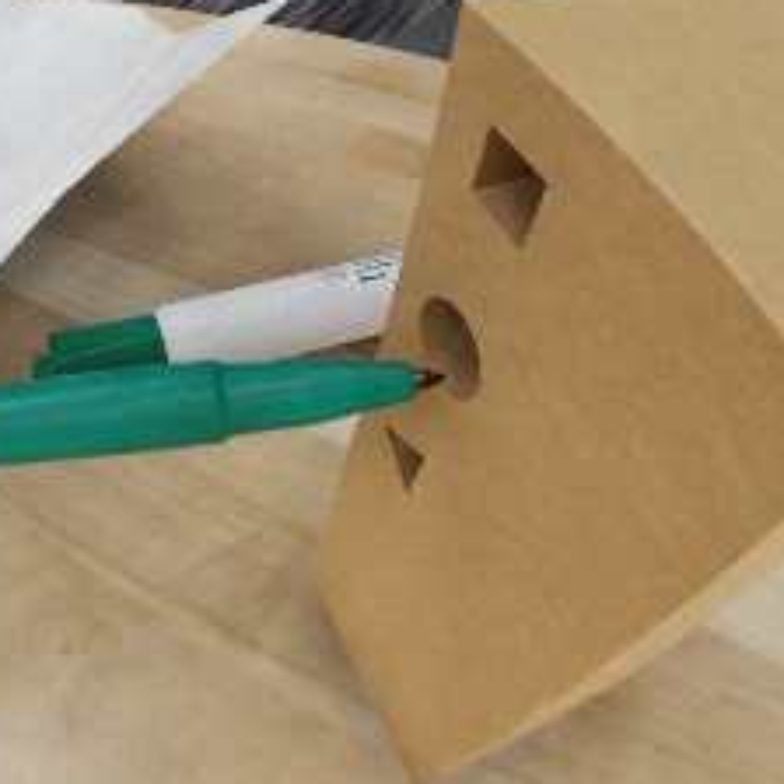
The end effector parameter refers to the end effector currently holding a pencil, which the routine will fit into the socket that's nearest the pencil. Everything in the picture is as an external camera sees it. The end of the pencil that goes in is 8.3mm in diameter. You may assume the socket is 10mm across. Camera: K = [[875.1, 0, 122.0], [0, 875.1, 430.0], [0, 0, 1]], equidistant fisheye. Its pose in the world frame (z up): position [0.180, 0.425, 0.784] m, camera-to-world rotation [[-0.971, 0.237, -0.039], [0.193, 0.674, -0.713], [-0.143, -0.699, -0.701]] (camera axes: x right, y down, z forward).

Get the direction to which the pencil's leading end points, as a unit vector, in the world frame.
[-0.97, 0.25, 0.06]
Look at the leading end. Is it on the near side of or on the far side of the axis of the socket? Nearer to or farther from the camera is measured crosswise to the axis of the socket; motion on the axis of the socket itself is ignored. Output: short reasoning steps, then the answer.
Leading end at (444, 377), socket at (448, 349)
Gap along the axis ≈ 0.2 mm
Pushed straight in, it lands at (446, 377)
Its miss has a component of 12.0 px to the far side
Scale that way ≈ 5.06 px/mm
Offset = 12.0 / 5.06 = 2.4 mm
Final answer: Far side
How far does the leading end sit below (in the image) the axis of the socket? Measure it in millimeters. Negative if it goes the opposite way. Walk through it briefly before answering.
Leading end at (444, 377), socket at (448, 349)
Gap along the axis ≈ 0.2 mm
Pushed straight in, it lands at (446, 377)
Its miss has a component of 25.2 px toward the bottom of the picture
Scale that way ≈ 10.75 px/mm
Offset = 25.2 / 10.75 = 2.3 mm
Final answer: 2.3
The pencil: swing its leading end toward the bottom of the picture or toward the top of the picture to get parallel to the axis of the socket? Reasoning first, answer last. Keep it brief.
Leading end at (444, 377)
30 mm back along its center line: (132, 411)
If it were straight, that would be at (147, 484)
The difference has a component of 76.6 px toward the top of the picture
At about 11.03 px/mm, that's 76.6 / 11.03 = 6.9 mm
Its back end leans asin(6.9 / 30) = 13° that way, so its leading end points toward the bottom of the picture
Final answer: Up
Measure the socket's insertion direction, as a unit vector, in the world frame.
[-0.99, -0.12, 0.00]
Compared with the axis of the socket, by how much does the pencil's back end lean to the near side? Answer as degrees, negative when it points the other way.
-17
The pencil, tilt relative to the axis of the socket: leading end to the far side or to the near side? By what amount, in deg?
17° to the near side
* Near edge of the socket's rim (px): (474, 339)
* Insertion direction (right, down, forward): [0.94, -0.32, 0.13]
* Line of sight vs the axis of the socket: 61°
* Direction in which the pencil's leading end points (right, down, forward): [0.98, -0.10, -0.18]
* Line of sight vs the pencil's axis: 79°
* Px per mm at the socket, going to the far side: 5.2
